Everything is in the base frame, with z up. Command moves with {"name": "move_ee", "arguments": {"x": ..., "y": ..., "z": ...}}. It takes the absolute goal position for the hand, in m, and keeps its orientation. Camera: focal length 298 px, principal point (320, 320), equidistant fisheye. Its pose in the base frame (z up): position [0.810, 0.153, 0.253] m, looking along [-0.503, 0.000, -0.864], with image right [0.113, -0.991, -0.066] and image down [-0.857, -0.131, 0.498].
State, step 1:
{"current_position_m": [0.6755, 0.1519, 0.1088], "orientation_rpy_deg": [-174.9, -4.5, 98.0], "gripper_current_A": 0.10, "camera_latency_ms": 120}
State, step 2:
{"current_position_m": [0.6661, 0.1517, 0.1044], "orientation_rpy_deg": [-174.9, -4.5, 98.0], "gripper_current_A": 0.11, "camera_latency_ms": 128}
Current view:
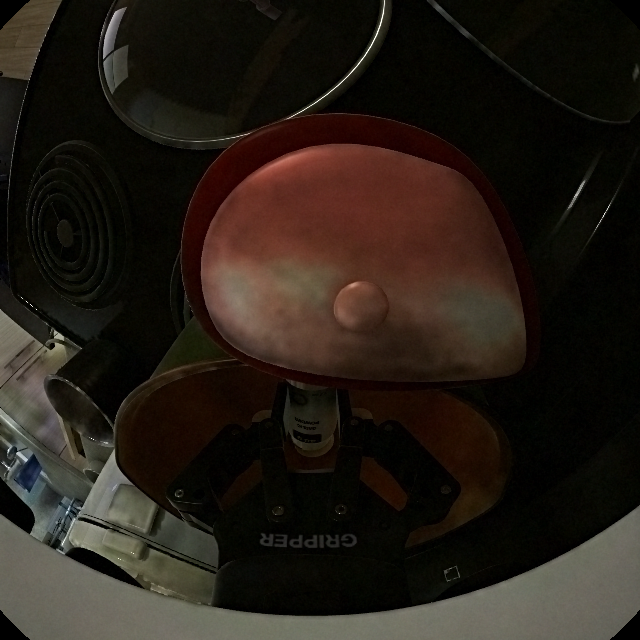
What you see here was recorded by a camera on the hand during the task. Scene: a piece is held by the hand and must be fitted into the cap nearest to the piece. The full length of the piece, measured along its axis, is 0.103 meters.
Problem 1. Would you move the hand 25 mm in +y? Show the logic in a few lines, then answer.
Now at [0.6661, 0.1517, 0.1044]
Move by [0.0000, 0.0250, 0.0000]
x: 0.6661 + 0.0000 = 0.6661
y: 0.1517 + 0.0250 = 0.1767
z: 0.1044 + 0.0000 = 0.1044
Final answer: {"name": "move_ee", "arguments": {"x": 0.6661, "y": 0.1767, "z": 0.1044}}
